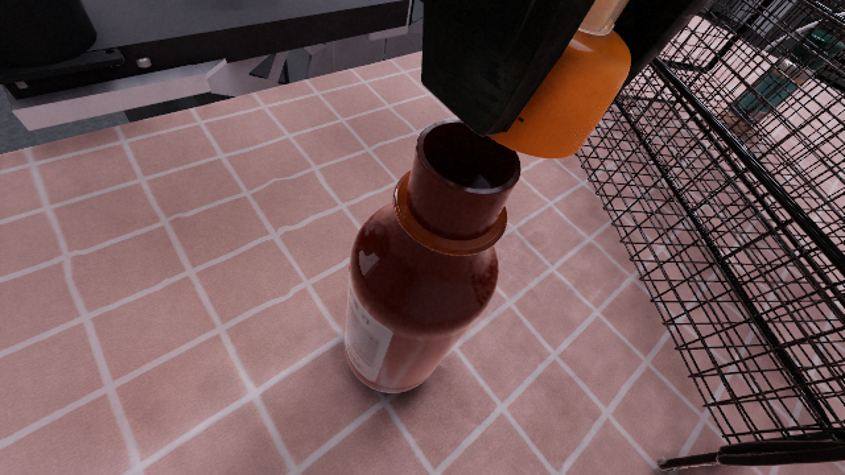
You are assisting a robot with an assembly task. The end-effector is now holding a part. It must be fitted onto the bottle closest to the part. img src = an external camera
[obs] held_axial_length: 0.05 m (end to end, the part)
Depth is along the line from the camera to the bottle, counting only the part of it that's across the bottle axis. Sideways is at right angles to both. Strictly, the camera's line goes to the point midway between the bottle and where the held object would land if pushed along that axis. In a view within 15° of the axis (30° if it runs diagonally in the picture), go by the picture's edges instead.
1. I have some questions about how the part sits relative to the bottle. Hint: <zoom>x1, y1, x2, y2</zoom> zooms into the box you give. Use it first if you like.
<zoom>400, 0, 700, 300</zoom>
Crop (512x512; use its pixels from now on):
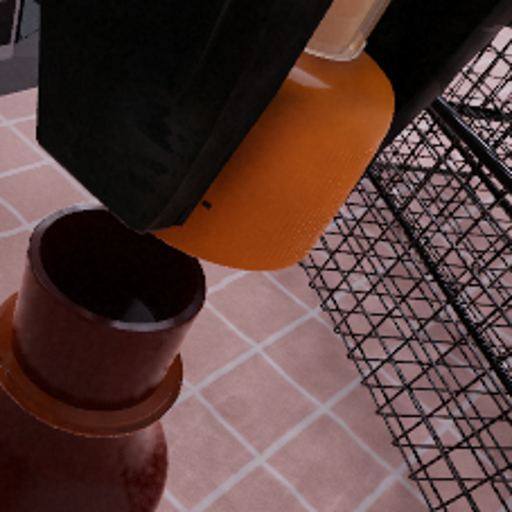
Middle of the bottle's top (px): (119, 262)
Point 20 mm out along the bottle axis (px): (176, 119)
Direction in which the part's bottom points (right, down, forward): [-0.27, 0.59, 0.76]
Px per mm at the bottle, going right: 7.5
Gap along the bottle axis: 5 mm
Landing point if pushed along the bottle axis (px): (189, 226)
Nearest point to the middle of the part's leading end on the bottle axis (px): (132, 229)
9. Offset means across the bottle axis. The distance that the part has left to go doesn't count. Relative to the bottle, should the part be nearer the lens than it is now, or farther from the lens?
Nearer
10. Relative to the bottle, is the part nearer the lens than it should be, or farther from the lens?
Farther
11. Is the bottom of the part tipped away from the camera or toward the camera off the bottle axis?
Toward
